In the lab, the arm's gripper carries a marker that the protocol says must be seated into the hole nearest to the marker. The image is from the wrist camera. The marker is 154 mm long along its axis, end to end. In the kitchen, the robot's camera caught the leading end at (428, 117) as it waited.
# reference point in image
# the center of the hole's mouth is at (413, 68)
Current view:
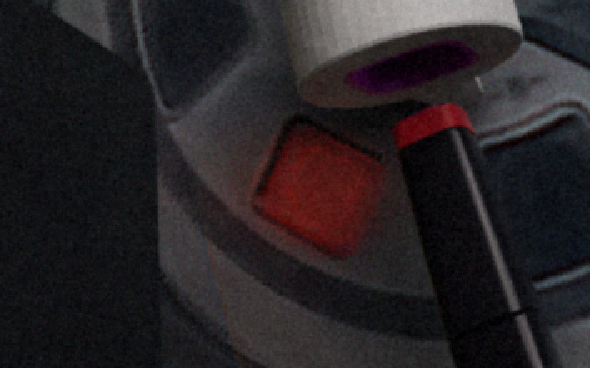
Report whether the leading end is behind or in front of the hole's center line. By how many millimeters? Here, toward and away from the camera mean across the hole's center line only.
behind, 8.5 mm
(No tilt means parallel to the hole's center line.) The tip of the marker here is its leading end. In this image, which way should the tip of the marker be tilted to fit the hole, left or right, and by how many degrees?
Right, 4 degrees
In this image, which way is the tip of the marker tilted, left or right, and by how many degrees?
Left, 4 degrees
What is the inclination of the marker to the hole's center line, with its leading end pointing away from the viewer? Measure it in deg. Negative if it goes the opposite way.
+5
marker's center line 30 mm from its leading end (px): (483, 285)
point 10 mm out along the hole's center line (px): (427, 125)
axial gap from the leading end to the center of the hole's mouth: 6.8 mm
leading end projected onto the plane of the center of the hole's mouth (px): (419, 81)
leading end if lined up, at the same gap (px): (423, 106)
